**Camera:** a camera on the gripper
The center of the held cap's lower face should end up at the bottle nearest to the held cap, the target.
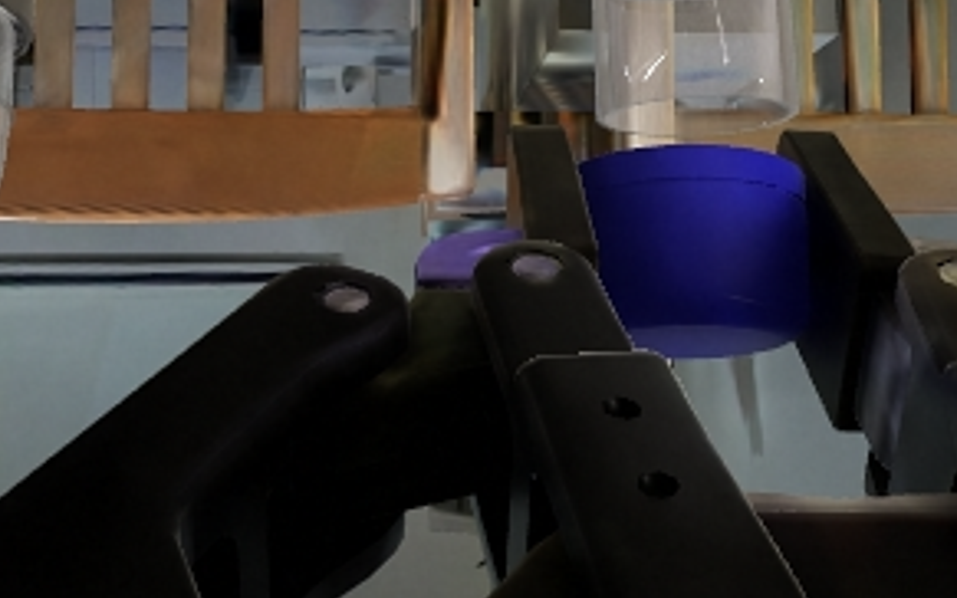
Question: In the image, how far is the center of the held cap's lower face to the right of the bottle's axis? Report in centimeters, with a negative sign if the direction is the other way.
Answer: -0.26

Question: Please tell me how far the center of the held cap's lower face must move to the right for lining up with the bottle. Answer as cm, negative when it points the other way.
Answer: 0.26

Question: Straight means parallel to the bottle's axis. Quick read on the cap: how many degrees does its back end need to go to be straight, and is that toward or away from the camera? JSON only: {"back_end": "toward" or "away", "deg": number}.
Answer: {"back_end": "away", "deg": 8}

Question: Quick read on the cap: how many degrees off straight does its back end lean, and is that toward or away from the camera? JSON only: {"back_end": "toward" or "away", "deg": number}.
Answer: {"back_end": "toward", "deg": 8}

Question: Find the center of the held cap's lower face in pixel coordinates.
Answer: (678, 182)

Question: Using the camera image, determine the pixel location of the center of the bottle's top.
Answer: (696, 116)

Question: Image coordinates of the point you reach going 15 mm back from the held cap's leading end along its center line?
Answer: (684, 302)

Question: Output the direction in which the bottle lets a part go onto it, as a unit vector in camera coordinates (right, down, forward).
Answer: [-0.01, -0.97, 0.23]

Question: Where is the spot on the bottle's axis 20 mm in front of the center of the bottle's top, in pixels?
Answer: (705, 274)

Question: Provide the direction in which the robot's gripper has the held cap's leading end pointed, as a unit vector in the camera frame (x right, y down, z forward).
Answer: [0.02, -0.93, 0.36]

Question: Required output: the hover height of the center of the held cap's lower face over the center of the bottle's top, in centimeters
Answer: 0.87 cm

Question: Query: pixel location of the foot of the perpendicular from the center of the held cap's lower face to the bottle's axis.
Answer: (700, 184)

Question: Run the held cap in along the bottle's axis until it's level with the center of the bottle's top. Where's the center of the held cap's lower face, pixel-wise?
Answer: (675, 113)
